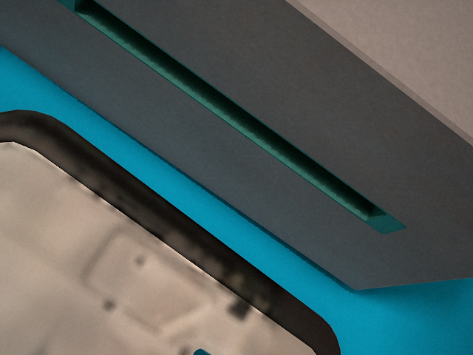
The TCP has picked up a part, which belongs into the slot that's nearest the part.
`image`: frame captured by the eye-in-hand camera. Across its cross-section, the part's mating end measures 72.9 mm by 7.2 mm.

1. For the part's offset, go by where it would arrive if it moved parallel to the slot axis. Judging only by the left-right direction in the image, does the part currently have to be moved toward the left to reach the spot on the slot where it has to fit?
Yes
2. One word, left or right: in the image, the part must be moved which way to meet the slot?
left
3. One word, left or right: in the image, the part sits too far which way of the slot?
right
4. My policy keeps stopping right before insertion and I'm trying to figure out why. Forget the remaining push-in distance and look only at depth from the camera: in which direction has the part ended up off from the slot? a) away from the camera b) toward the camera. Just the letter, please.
b
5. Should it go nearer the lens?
No
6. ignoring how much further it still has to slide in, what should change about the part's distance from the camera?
make it farther
